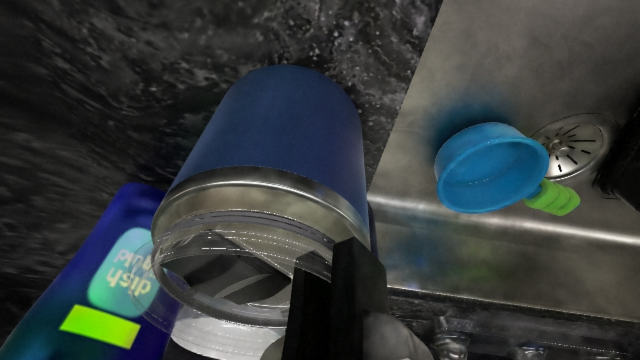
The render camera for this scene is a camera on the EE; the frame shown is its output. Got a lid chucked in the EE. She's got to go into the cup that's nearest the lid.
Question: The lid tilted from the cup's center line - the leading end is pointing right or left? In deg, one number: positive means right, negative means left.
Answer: -0.2
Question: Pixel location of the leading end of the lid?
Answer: (259, 271)
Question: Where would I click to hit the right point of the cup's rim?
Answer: (358, 278)
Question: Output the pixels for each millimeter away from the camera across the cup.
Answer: 1.3
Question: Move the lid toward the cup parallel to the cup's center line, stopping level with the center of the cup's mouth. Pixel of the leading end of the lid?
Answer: (260, 265)
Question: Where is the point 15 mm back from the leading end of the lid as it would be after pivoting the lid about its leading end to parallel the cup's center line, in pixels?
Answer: (251, 306)
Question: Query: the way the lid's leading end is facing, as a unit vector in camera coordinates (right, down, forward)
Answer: [0.05, -0.67, 0.74]
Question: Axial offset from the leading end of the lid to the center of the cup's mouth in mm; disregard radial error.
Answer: 2.8 mm
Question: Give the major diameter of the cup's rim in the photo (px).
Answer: 207 px
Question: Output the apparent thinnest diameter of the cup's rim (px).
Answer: 113 px
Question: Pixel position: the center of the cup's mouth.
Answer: (262, 260)
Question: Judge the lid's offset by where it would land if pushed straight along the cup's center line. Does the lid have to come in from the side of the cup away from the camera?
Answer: Yes
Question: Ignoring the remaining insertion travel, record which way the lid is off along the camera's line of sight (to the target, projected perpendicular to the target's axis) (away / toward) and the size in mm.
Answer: Away, 3.6 mm
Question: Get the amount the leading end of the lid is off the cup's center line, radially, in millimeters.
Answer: 3.6 mm
